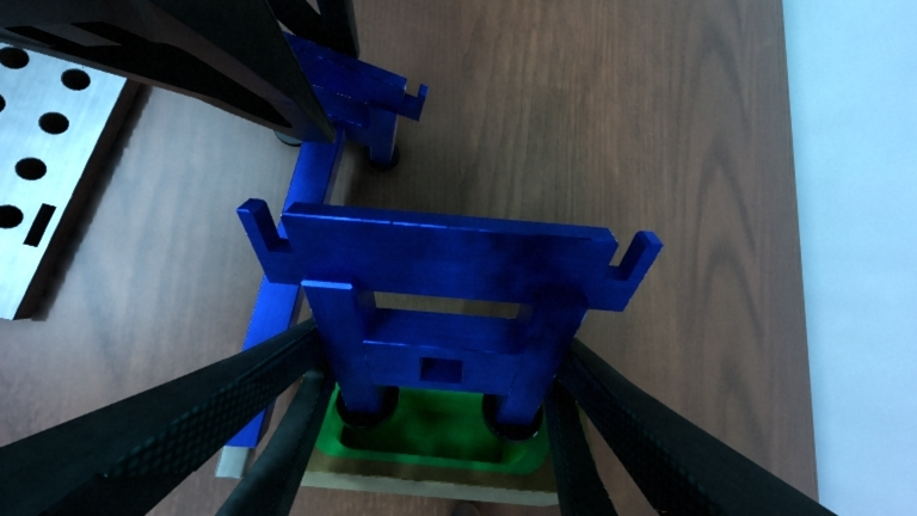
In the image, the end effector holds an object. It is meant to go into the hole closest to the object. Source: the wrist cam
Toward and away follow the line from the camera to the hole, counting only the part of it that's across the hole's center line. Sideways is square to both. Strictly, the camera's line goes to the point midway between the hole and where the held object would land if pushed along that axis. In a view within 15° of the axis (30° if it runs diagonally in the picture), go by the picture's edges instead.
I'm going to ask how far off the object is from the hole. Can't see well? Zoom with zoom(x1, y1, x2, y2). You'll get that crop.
zoom(300, 80, 720, 500)
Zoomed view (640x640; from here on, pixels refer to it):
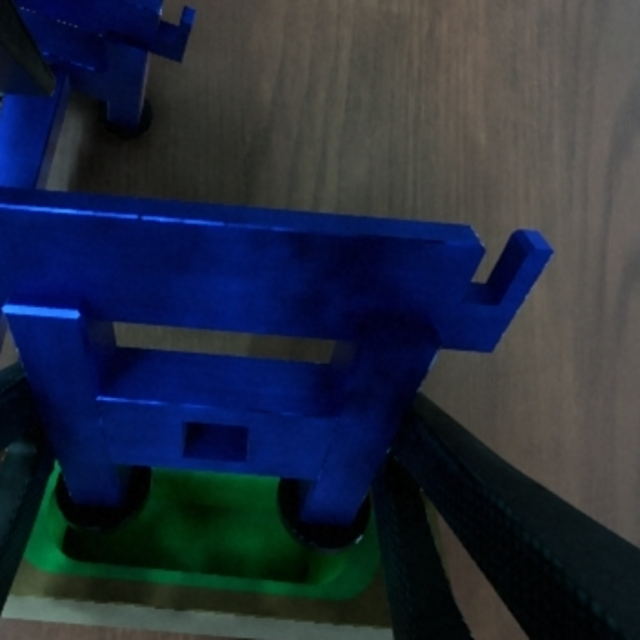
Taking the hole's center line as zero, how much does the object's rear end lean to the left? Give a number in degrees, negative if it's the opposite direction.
10.2
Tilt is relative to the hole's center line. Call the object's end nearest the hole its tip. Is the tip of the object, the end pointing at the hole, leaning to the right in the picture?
Yes
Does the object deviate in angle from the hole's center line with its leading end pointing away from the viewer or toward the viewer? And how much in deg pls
5.1° toward
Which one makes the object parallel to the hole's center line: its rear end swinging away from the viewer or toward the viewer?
Toward
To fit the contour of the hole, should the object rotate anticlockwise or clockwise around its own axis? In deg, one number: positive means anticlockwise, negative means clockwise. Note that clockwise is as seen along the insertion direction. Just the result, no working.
0.9
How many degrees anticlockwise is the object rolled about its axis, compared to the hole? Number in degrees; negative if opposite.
-0.9
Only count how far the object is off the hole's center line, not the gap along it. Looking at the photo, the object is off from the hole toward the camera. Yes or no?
No
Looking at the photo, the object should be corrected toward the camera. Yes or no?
Yes
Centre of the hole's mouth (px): (206, 515)
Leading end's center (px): (213, 495)
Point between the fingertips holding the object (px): (220, 390)
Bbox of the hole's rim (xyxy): [49, 453, 351, 583]
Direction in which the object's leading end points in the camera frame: [-0.07, 0.77, 0.63]
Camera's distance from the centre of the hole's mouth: 13.3 cm
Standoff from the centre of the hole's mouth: 0.95 cm
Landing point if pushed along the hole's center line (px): (208, 506)
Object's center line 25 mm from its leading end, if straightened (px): (231, 458)
